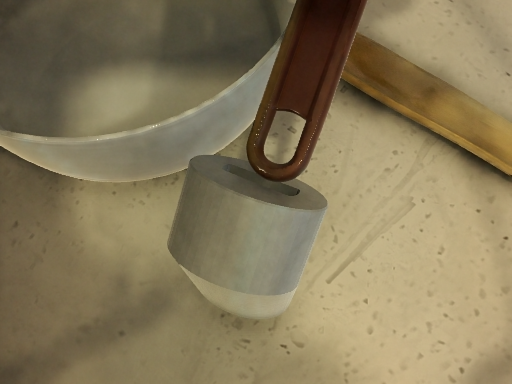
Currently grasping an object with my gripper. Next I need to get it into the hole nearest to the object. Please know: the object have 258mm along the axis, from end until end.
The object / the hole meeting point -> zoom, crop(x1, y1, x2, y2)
crop(120, 0, 420, 300)
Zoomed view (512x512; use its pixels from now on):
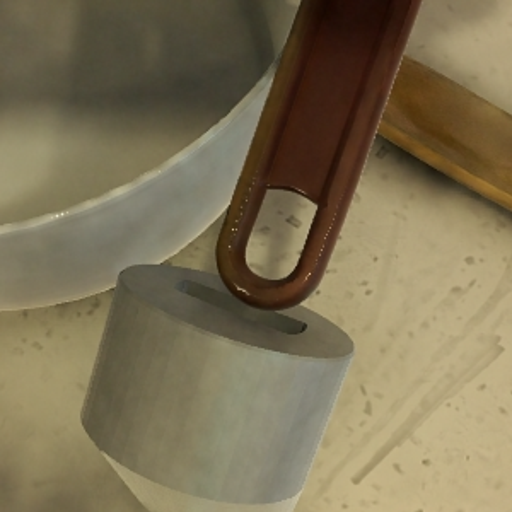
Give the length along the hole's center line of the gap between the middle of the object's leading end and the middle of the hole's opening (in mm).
1.4
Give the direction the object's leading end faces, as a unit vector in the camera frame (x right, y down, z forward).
[-0.34, 0.94, 0.02]
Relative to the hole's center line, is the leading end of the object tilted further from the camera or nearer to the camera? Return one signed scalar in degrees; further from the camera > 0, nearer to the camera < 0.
-14
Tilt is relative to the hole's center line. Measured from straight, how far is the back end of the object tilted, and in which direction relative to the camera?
14°, away from the camera
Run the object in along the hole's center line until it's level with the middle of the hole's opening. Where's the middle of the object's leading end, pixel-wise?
[249, 314]
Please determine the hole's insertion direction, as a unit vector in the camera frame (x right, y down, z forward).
[-0.30, 0.92, 0.26]
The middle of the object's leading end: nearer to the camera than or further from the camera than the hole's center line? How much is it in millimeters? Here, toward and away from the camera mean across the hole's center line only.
3.2 mm nearer
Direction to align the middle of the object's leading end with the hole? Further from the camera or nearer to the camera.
Further
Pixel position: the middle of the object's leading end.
[252, 307]
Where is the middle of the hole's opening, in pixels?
[239, 306]
